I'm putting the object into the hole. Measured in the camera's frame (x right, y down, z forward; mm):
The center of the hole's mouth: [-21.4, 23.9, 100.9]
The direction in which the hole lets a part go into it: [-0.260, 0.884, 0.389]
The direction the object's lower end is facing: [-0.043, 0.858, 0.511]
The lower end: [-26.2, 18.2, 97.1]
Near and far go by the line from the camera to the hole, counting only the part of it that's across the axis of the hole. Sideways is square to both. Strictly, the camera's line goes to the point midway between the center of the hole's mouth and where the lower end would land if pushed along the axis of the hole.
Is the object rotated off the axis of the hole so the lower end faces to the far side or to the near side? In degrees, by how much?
far side, 6 deg
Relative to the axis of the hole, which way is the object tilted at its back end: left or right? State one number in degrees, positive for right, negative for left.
-13
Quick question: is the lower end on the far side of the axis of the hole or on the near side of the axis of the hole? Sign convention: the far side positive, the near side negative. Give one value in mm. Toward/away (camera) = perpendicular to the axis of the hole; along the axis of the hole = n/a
-0.6
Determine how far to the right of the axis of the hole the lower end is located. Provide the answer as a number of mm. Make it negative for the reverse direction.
-6.5
